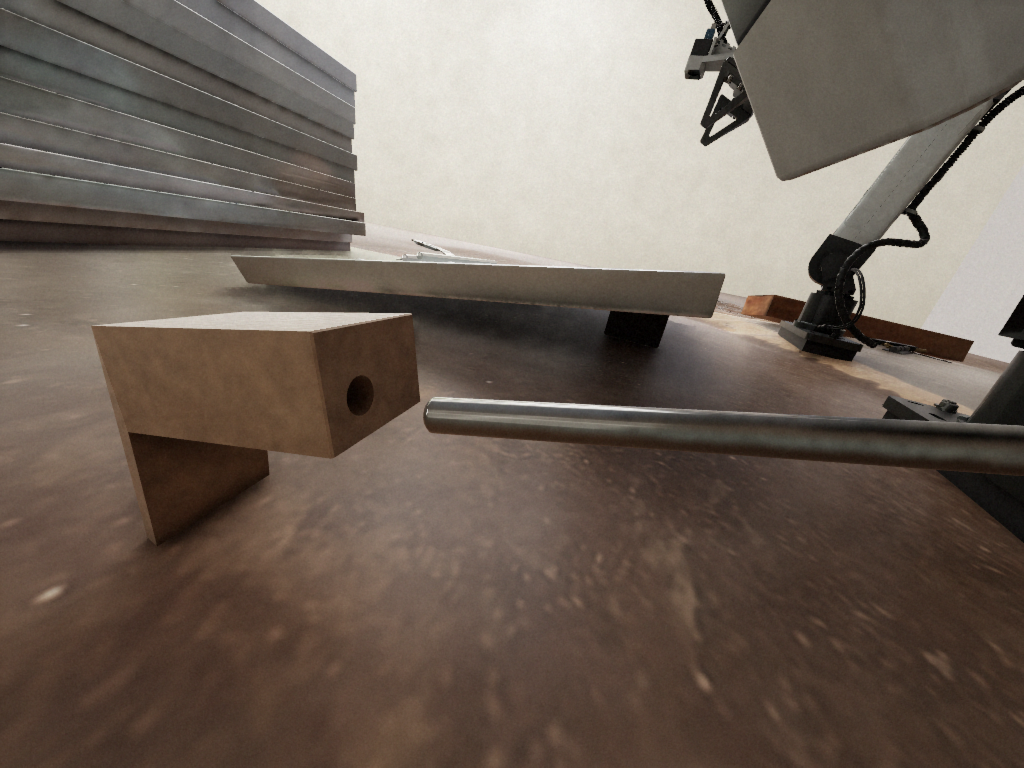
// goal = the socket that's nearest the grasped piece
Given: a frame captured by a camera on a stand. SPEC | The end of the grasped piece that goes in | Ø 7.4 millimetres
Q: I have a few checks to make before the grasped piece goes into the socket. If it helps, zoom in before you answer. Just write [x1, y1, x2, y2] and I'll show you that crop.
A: [250, 260, 560, 570]
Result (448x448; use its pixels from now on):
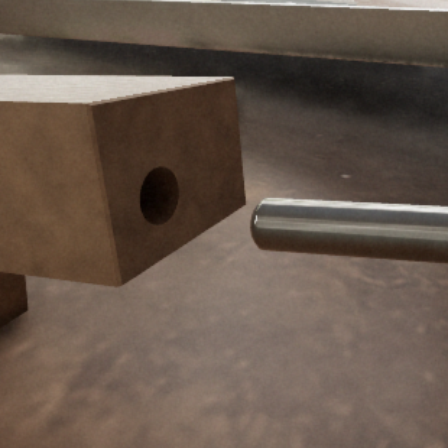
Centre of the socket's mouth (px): (160, 195)
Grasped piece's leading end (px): (258, 223)
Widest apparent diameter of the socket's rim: 59 px
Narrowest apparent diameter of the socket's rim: 39 px
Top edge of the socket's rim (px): (163, 166)
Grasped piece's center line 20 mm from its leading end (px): (398, 231)
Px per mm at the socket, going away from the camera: 4.4

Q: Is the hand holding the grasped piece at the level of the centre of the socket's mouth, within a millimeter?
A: No
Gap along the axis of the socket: 16.4 mm
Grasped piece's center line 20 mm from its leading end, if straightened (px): (397, 235)
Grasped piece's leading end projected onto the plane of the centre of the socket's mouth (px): (158, 214)

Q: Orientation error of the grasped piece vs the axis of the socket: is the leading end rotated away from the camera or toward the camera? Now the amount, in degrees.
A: Toward, 2.1 degrees

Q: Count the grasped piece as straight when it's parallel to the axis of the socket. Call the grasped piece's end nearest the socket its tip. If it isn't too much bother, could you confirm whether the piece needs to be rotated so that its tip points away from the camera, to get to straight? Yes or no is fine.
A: Yes

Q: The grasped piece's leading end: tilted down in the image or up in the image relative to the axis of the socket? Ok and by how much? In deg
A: Down, 1.4 degrees
